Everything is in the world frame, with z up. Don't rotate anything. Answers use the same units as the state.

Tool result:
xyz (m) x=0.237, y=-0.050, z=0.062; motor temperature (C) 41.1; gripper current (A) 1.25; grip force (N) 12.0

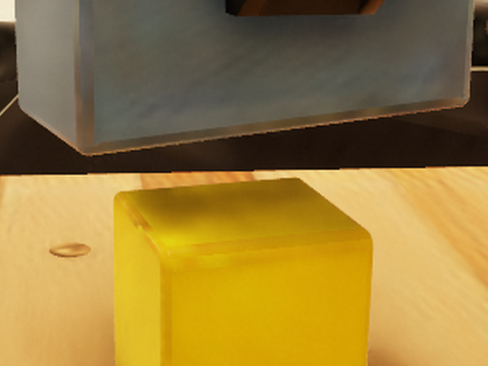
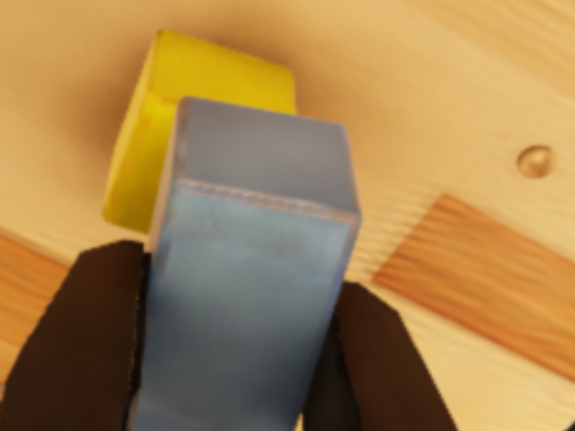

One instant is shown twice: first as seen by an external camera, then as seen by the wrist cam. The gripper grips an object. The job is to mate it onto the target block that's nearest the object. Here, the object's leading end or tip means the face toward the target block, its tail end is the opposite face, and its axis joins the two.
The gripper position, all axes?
x=0.237, y=-0.050, z=0.062

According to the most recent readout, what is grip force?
12.0 N

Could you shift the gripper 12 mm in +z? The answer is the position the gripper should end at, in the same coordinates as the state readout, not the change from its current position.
x=0.237, y=-0.050, z=0.074

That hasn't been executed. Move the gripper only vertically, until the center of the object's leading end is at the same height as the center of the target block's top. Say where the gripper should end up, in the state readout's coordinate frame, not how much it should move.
x=0.237, y=-0.050, z=0.049
